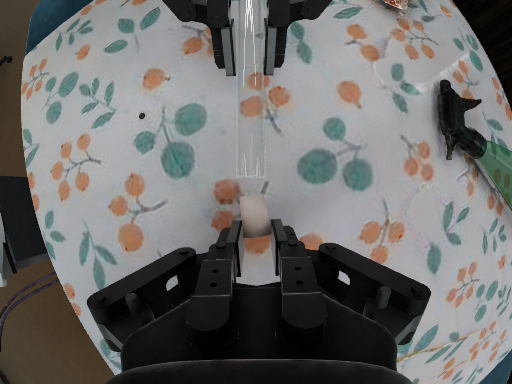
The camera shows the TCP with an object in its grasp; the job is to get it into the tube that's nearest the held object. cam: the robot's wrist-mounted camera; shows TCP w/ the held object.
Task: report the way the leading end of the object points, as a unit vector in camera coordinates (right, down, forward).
[-0.16, -0.98, 0.07]
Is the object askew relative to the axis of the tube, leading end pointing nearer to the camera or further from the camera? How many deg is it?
further, 4°
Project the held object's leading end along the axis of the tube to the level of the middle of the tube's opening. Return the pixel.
(251, 177)
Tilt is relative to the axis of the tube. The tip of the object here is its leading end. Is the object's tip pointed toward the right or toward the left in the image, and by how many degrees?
Toward the left, 8°
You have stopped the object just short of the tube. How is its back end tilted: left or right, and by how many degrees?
Right, 8°
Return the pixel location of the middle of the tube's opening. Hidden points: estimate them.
(251, 177)
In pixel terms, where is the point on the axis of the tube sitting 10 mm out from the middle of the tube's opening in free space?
(251, 192)
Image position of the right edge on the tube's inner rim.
(264, 177)
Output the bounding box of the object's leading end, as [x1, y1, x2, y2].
[239, 193, 263, 197]
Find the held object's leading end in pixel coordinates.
(251, 195)
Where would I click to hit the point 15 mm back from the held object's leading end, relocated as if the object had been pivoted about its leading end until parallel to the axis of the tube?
(251, 218)
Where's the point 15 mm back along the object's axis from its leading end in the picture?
(254, 217)
